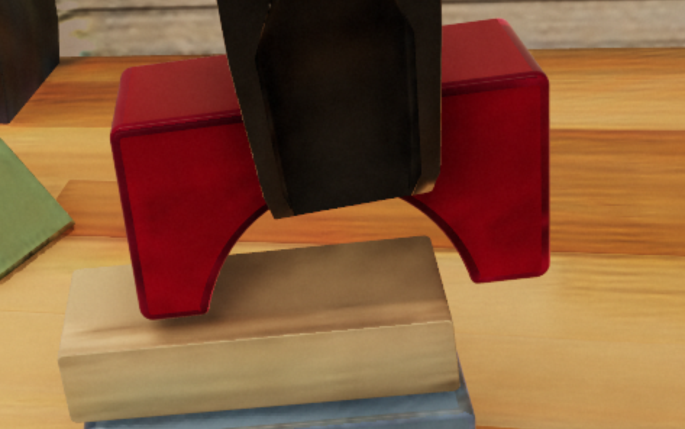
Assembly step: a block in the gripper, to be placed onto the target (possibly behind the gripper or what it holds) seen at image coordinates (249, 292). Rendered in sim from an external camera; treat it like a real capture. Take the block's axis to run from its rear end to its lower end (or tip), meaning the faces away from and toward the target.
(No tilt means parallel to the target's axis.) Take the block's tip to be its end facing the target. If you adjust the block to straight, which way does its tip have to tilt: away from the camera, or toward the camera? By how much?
Away from the camera, 6 degrees

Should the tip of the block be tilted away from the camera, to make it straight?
Yes

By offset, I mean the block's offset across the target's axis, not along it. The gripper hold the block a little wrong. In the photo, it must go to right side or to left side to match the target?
Left side

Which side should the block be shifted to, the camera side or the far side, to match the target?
The camera side, 4.0 mm.

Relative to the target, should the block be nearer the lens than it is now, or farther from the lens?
Nearer
